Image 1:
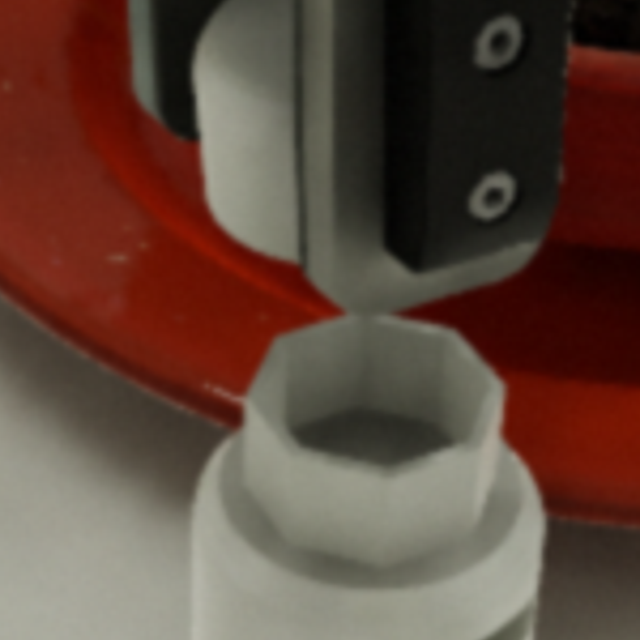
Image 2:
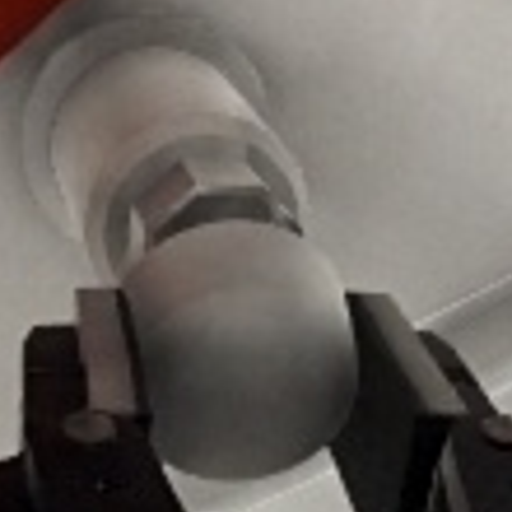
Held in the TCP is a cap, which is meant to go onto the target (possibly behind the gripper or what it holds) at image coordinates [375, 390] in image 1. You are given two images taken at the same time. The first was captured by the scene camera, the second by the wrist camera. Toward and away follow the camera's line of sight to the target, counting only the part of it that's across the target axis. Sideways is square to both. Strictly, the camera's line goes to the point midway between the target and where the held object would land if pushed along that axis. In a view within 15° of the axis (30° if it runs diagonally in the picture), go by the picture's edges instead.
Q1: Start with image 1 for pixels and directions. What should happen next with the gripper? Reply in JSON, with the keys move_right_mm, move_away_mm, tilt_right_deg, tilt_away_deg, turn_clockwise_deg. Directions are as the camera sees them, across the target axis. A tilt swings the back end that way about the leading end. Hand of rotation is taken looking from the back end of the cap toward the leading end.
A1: {"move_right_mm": 1.9, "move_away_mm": -4.7, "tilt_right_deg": 10, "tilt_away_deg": 1, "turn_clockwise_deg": 0}
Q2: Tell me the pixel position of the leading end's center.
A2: (369, 161)
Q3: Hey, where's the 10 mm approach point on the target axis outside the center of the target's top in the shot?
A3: (380, 313)
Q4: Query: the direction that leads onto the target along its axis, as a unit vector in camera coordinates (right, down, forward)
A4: [0.04, 0.75, 0.67]
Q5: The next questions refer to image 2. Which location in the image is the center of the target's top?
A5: (222, 261)
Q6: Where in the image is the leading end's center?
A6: (228, 326)
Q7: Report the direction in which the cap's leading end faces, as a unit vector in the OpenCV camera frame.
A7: [0.04, -0.53, 0.85]
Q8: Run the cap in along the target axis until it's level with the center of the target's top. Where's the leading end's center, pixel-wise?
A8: (190, 256)
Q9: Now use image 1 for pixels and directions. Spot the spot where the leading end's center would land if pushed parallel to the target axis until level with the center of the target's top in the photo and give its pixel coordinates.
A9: (359, 359)
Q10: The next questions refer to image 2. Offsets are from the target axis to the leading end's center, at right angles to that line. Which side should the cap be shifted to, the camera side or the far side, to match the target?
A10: The far side, 3.4 mm.
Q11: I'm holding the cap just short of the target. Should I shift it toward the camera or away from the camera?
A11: I should shift it away from the camera.
